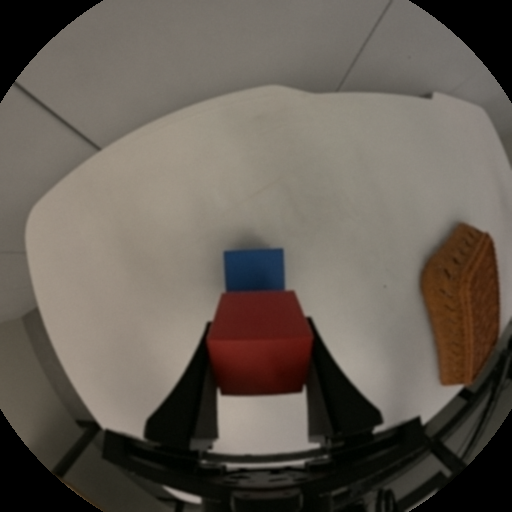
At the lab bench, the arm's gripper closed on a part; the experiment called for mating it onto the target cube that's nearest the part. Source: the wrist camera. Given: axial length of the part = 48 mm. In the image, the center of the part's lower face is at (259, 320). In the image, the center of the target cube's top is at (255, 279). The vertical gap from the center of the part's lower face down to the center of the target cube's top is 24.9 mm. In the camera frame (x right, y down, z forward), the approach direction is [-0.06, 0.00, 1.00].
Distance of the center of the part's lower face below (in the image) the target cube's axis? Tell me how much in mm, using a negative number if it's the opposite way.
25.7

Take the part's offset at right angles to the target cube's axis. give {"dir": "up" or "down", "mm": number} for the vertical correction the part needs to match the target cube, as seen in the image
{"dir": "up", "mm": 25.7}

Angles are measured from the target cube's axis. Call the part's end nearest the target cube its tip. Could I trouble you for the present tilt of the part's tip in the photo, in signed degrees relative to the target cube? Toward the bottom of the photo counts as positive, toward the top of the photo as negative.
-17°

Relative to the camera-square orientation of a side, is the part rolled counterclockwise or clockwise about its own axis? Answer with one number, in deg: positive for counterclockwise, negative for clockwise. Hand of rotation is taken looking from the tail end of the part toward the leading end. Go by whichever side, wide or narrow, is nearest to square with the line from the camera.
0

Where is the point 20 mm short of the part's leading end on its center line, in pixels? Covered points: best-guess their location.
(259, 338)

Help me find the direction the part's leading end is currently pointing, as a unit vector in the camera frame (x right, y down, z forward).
[-0.01, -0.29, 0.96]

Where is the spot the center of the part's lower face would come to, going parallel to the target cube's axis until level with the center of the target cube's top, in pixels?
(256, 310)

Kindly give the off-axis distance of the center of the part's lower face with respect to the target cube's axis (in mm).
25.7
